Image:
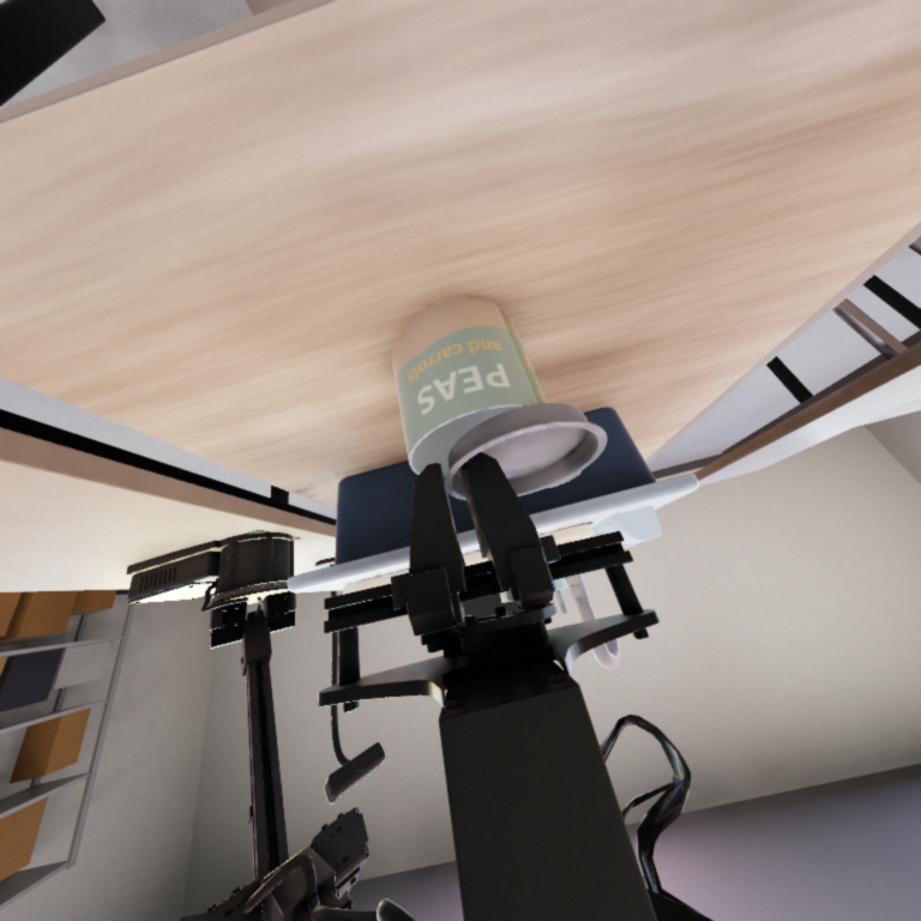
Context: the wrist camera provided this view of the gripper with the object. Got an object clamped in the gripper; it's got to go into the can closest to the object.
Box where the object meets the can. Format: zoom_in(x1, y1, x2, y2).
zoom_in(380, 230, 770, 620)
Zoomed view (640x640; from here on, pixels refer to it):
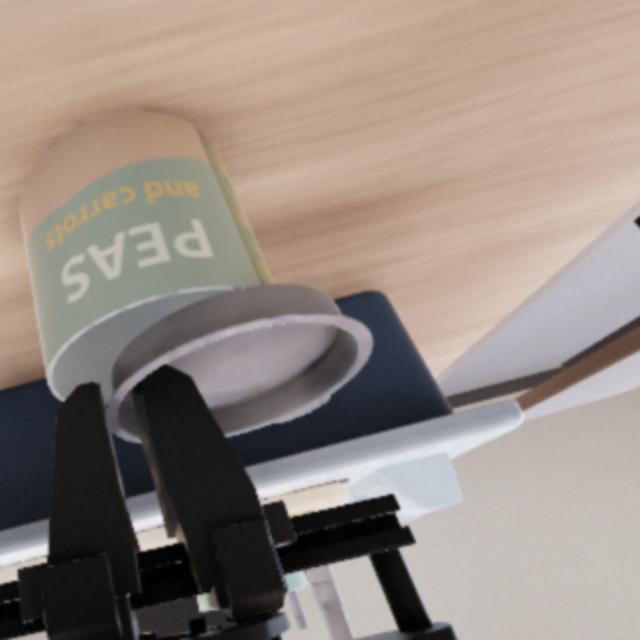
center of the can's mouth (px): (168, 362)
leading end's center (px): (223, 359)
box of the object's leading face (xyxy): [111, 283, 338, 409]
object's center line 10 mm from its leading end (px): (235, 392)
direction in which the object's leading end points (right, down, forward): [-0.21, -0.87, 0.45]
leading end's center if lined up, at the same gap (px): (171, 369)

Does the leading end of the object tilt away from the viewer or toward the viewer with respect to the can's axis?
away

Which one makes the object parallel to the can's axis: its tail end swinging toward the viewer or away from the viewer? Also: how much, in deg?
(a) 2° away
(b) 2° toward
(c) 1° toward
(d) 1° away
a
